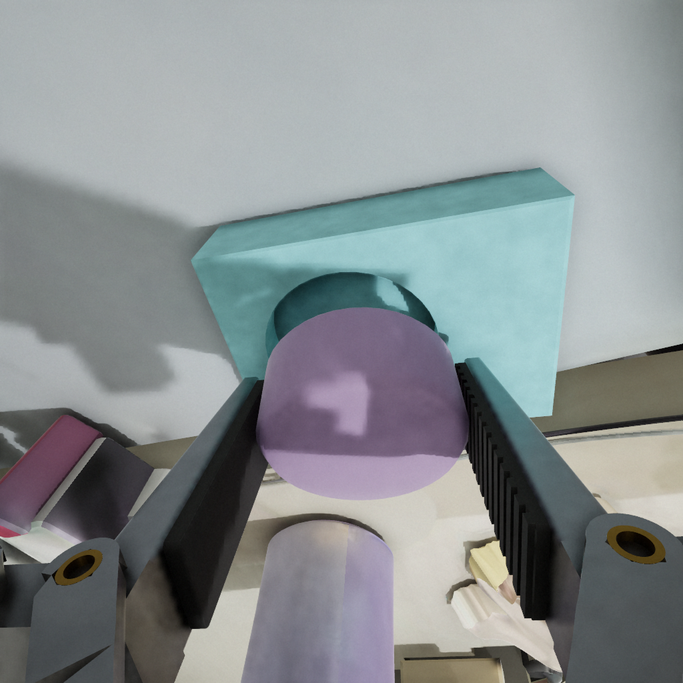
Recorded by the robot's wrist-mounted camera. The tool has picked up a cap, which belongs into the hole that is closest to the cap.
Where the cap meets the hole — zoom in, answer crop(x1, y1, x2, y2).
crop(150, 90, 550, 490)
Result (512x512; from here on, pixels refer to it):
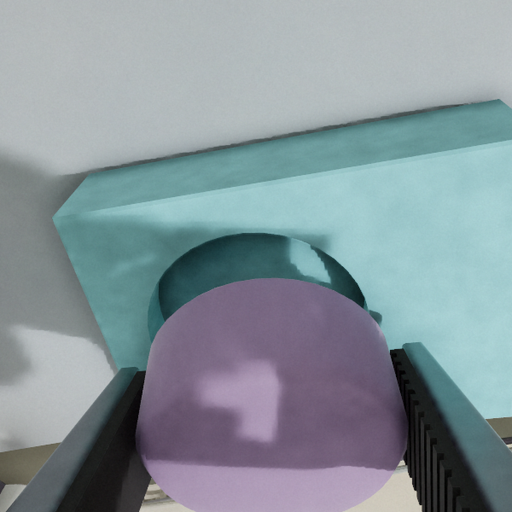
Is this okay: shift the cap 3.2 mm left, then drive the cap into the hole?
No. Swing the cap's tail end 5° left and 8° towards the camera, pivoting on its leading end. Then make that move, and push it straight in.
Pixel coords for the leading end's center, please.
x=268, y=367
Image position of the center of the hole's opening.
x=257, y=333
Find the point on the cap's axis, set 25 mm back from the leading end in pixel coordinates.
x=272, y=458
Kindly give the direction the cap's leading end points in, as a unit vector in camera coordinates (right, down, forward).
[0.00, -0.68, 0.73]
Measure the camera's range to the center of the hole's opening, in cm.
14.0 cm
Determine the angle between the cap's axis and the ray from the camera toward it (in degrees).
48°
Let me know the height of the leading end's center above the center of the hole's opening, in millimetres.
12.9 mm
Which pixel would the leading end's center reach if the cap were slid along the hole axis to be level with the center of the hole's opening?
x=269, y=334
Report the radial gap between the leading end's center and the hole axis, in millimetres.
3.2 mm
